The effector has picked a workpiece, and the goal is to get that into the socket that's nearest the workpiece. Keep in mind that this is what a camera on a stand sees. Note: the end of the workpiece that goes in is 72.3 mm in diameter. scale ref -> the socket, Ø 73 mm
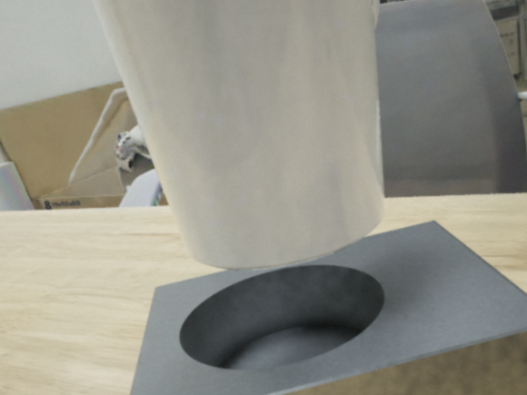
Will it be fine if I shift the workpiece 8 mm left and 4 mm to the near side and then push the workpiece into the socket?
Yes. It's already straight, so go ahead.
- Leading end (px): [285, 228]
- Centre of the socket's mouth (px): [281, 309]
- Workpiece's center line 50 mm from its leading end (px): [254, 78]
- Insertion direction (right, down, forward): [0.19, 0.91, 0.37]
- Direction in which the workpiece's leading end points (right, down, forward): [0.18, 0.90, 0.40]
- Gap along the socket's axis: 28 mm
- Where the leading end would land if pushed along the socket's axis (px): [301, 299]
